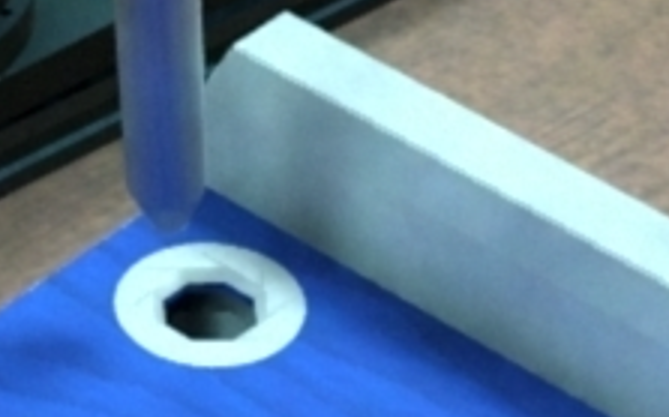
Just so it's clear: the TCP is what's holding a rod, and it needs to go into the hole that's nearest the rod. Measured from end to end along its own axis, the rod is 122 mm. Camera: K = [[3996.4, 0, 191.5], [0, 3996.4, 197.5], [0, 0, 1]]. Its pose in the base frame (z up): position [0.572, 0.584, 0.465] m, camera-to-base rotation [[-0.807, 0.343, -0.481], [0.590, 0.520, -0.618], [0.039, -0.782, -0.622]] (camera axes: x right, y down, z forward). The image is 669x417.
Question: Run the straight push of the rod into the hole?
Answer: No. Swing the rod's back end 4 deg right and 4 deg away from the camera, pivoting on its lower end. Move the rod 4 mm right and 3 mm away from the camera. Then slide it straight in.

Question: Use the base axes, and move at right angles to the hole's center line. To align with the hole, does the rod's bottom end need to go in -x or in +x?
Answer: -x

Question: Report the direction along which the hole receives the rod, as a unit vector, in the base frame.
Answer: [0.00, 0.00, -1.00]

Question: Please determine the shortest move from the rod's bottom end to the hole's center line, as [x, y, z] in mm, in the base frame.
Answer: [-5.0, 0.3, 0.0]

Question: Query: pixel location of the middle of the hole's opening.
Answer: (210, 304)

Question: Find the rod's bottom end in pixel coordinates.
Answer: (169, 223)

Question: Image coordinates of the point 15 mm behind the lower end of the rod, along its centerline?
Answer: (162, 101)

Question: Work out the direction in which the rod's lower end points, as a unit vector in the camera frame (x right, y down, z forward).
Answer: [0.04, 0.73, 0.68]

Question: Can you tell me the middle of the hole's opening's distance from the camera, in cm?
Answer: 37.8 cm

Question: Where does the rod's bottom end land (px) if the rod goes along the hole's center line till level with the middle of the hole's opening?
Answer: (165, 321)

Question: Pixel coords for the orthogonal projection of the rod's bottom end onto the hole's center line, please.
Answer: (215, 206)
